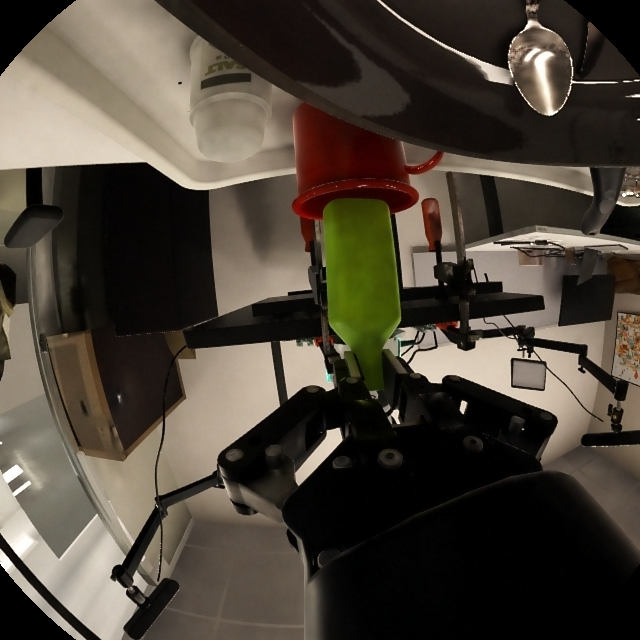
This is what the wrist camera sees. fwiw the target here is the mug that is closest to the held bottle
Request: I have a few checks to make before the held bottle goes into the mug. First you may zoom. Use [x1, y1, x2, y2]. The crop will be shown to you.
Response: [150, 90, 510, 450]
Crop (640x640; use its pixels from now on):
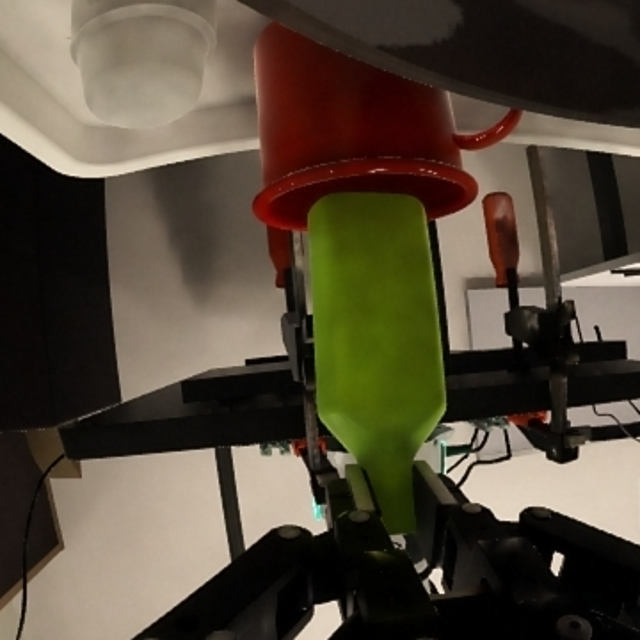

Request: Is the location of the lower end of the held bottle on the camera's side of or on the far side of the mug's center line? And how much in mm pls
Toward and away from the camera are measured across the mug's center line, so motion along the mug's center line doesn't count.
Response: Unclear from this view: probably between 20.0 mm to the camera's side and 8.0 mm to the camera's side. A closer look or another angle would help.

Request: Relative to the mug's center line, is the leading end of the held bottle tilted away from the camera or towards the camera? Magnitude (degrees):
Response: Away, 16°

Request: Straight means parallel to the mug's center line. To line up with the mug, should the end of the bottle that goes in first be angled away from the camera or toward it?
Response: toward

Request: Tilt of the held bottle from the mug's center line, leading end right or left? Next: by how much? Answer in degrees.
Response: Right, 1°

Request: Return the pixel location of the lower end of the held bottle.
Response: [366, 212]

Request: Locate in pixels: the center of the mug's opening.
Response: [366, 207]

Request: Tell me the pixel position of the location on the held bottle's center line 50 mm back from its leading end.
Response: [377, 336]

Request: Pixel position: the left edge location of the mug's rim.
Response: [266, 219]

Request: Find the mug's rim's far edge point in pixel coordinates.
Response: [368, 228]

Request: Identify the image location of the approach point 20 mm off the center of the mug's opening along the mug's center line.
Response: [371, 254]

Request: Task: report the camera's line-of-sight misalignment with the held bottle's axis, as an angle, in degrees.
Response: 59°

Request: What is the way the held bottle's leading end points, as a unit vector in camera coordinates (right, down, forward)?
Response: [-0.04, -0.99, 0.14]

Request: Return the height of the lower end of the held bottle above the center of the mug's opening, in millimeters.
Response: 5.3 mm

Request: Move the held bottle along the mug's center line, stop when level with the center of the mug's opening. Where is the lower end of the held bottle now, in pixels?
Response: [364, 199]

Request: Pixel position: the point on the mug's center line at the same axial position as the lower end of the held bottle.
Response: [367, 219]
